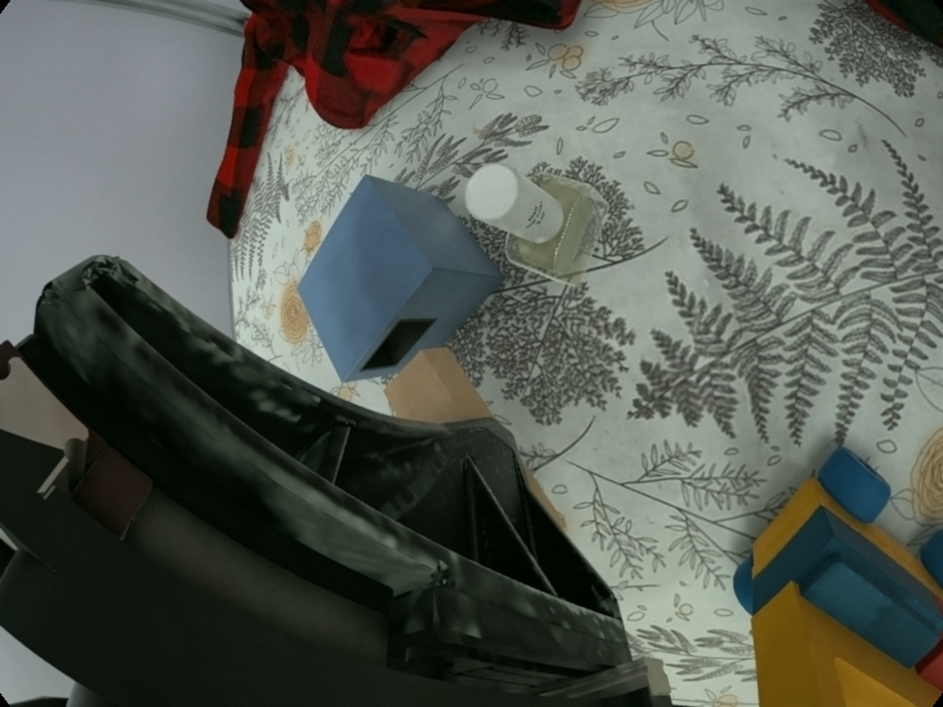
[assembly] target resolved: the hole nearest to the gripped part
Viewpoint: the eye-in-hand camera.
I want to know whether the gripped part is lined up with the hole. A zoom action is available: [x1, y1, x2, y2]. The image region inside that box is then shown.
[280, 250, 500, 470]
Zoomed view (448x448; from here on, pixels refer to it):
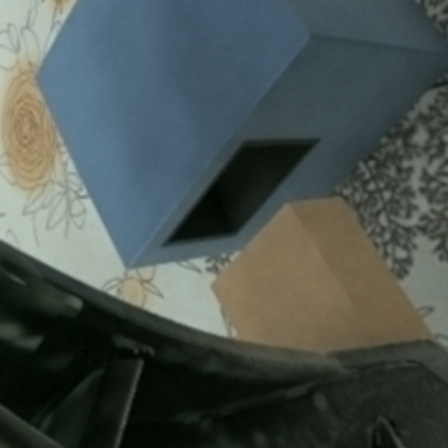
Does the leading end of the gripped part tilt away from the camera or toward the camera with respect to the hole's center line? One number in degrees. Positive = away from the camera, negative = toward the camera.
-0.7
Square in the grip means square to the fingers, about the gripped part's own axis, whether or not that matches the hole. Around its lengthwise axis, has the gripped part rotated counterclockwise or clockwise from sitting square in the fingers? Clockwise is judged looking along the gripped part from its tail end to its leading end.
counterclockwise
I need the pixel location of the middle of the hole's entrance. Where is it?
(239, 193)
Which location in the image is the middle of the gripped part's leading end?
(274, 240)
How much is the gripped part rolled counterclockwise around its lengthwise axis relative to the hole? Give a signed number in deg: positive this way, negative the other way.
-1.2
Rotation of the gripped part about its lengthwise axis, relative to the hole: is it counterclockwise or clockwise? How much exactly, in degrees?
1.2 deg clockwise
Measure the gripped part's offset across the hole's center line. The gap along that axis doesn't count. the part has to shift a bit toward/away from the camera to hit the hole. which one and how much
away, 12.4 mm
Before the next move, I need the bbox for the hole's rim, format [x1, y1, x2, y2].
[167, 143, 314, 242]
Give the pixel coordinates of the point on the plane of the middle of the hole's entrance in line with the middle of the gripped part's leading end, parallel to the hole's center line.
(229, 167)
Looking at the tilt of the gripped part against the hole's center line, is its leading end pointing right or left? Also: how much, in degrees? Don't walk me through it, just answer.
0.2 deg right
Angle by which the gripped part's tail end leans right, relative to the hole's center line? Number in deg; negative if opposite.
-0.2
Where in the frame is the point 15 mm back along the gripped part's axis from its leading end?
(317, 311)
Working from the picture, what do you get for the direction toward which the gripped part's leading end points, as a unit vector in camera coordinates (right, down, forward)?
[-0.53, -0.80, 0.29]
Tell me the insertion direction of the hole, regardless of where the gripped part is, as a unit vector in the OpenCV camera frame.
[-0.54, -0.79, 0.30]
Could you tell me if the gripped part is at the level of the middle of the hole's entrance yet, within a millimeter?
no
